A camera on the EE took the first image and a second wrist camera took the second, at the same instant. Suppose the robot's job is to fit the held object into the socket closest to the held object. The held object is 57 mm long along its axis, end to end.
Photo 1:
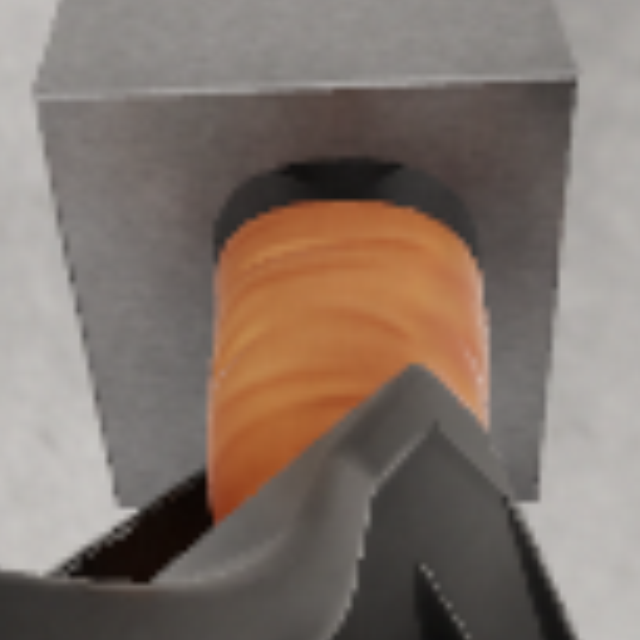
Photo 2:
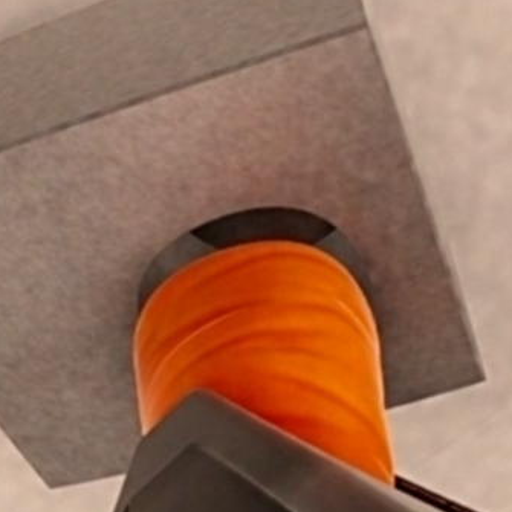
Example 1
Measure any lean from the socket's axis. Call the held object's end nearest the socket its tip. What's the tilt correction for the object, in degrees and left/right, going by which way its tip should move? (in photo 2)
3° right
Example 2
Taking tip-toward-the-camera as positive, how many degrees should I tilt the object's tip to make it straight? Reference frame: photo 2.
3 degrees
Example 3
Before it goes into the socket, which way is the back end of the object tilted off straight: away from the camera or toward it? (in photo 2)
The back end is tilted 3° toward the camera.
